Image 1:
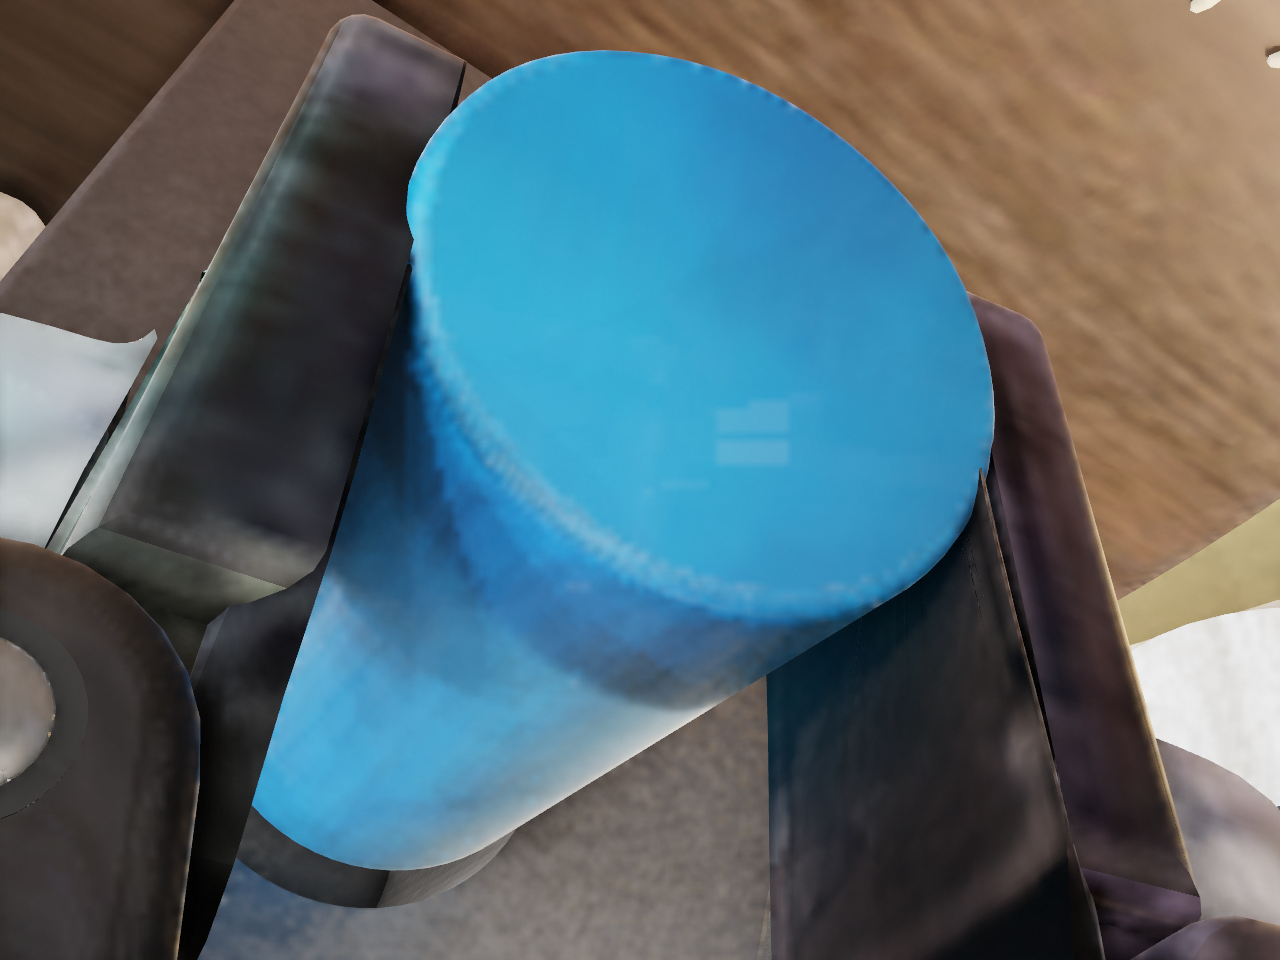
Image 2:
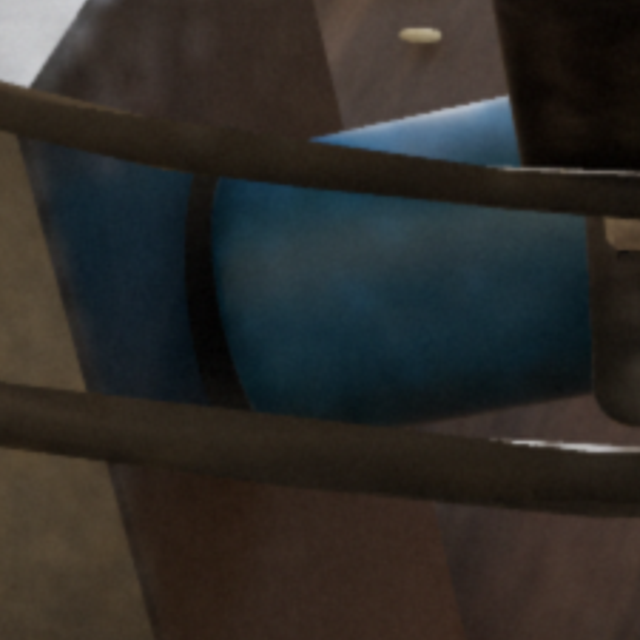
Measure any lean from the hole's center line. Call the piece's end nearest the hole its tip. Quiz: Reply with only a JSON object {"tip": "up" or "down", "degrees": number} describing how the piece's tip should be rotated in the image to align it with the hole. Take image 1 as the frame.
{"tip": "down", "degrees": 5}

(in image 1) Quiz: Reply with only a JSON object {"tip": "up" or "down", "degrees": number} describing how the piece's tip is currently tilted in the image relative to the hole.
{"tip": "up", "degrees": 5}

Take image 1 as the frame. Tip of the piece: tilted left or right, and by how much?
Right by 6°

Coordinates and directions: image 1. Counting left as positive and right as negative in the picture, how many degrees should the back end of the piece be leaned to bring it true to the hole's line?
-6°

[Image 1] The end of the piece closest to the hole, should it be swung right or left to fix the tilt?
It should be swung left.

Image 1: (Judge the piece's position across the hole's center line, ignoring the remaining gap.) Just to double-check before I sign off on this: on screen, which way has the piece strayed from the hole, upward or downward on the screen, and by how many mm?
Upward, 1.7 mm

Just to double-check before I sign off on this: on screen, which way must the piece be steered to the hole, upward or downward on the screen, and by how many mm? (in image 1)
Downward, 1.7 mm

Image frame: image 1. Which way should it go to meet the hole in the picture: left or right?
Left

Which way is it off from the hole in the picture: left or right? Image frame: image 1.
Right
